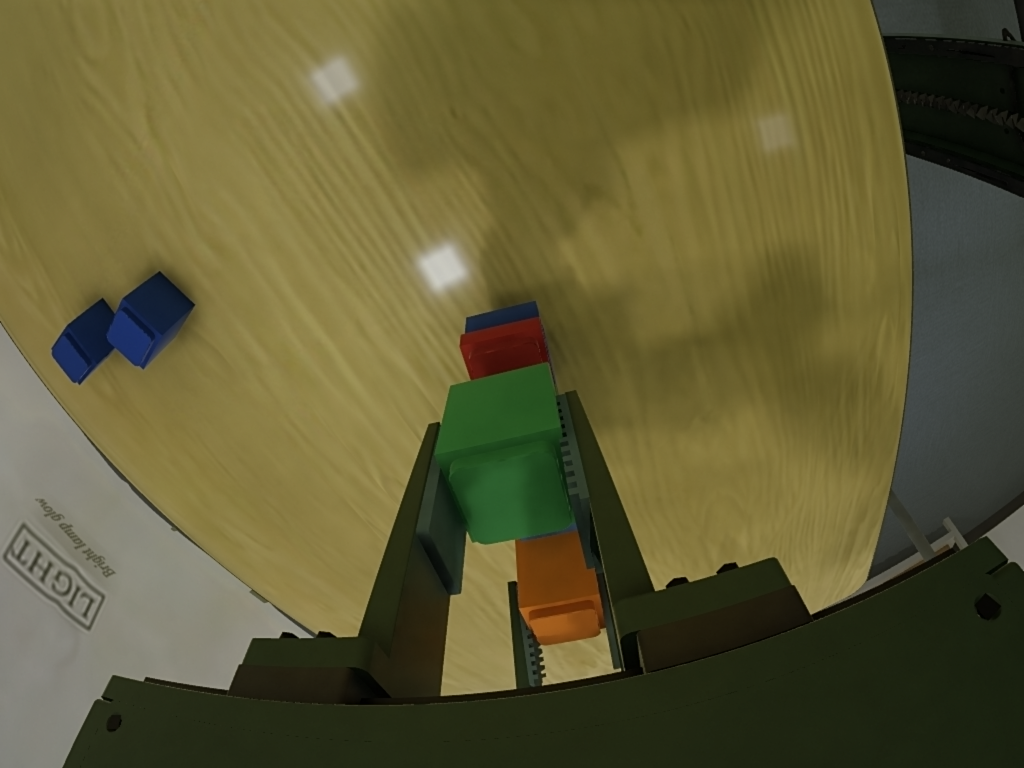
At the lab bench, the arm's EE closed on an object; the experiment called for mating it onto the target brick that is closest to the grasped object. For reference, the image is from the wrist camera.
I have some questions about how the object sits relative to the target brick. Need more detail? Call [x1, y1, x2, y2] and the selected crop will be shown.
[320, 280, 610, 570]
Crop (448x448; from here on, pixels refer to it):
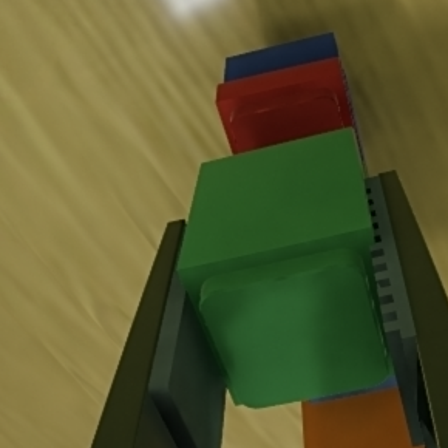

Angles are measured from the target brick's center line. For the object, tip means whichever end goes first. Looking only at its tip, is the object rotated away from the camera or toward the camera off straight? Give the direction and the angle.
Away from the camera, 7°

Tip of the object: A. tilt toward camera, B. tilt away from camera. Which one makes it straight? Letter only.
A

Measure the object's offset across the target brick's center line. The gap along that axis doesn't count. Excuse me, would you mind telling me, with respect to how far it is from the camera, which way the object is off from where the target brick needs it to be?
Too near the camera

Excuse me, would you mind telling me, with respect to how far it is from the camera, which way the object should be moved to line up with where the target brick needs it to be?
Farther from the camera

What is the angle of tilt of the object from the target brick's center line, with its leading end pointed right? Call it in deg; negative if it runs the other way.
1
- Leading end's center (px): (295, 210)
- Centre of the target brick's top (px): (293, 151)
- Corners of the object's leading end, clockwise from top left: (200, 162), (352, 126), (383, 254), (244, 285)
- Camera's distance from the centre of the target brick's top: 18.5 cm
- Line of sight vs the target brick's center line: 33 degrees
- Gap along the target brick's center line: 30.3 mm
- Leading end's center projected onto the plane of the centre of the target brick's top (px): (290, 135)
